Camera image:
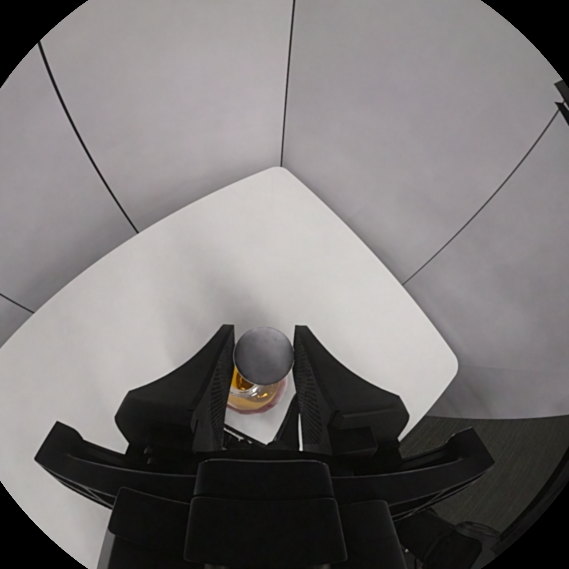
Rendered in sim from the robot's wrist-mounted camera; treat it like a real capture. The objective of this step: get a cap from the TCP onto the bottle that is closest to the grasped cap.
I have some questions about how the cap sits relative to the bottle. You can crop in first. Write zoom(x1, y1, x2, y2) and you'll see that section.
zoom(180, 270, 340, 430)
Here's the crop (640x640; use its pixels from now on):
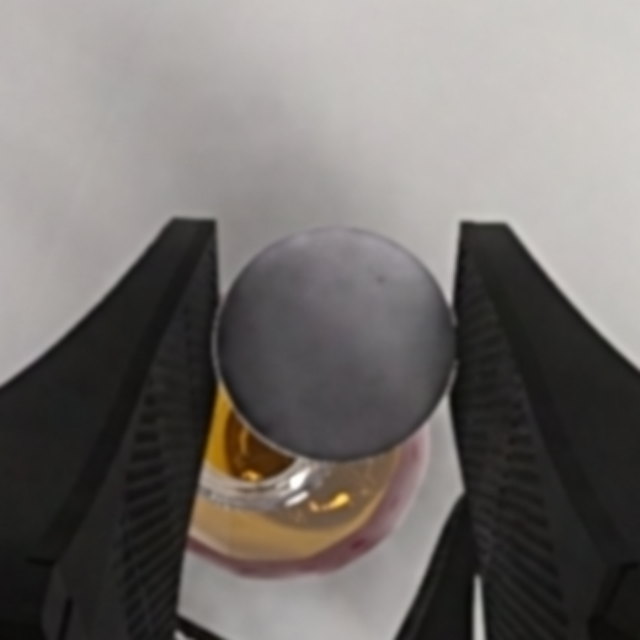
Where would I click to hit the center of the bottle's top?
(239, 412)
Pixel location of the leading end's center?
(337, 352)
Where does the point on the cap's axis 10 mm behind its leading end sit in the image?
(335, 343)
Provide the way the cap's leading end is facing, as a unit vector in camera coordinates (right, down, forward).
[-0.05, 0.41, 0.91]
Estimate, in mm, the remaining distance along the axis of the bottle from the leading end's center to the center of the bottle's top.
Unclear from nearly end-on: about 4 to 20 mm. A look from the side would settle it.
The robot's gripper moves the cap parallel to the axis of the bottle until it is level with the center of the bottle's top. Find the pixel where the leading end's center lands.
(339, 363)
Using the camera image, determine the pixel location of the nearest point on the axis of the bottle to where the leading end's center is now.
(226, 406)
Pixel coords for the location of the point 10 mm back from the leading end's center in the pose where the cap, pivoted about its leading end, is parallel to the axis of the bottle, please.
(336, 343)
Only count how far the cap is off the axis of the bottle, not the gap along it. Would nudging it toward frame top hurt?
Yes
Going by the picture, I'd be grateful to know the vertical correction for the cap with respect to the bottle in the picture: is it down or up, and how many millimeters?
Down, 8 mm
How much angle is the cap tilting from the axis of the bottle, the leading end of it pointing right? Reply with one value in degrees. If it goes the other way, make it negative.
0.4
